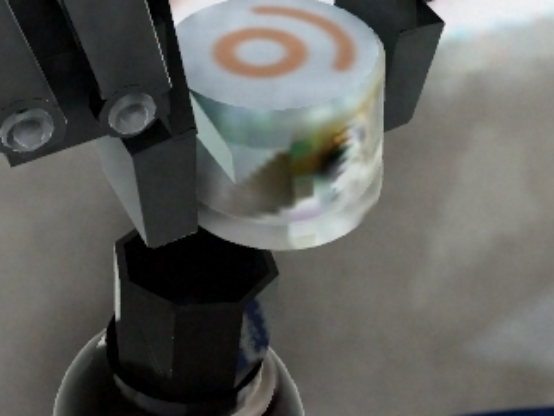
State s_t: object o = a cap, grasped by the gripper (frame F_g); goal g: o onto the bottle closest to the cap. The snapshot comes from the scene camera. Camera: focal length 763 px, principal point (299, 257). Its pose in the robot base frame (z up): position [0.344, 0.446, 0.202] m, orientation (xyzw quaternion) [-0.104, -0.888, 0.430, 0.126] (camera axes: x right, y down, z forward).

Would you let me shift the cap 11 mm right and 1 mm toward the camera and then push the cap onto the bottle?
No. That move goes the wrong way. Swing the cap's top 7 degrees right and 9 degrees away from the camera, pivoting on its lower end. Move the cap 11 mm left and 1 mm toward the camera. Then push it straight on.

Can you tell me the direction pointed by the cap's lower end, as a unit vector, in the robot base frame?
[-0.17, -0.11, -0.98]

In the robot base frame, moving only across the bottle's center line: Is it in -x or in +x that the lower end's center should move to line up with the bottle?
+x

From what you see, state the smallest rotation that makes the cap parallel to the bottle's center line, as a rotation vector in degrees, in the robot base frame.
[6, -10, 0]

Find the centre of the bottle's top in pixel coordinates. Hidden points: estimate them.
(197, 258)

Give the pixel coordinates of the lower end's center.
(275, 174)

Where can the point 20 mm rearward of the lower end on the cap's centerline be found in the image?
(273, 54)

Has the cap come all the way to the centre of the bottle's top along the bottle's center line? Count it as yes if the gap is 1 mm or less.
no

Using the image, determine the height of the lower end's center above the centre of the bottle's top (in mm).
16 mm

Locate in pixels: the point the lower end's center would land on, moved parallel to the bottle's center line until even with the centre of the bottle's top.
(264, 259)
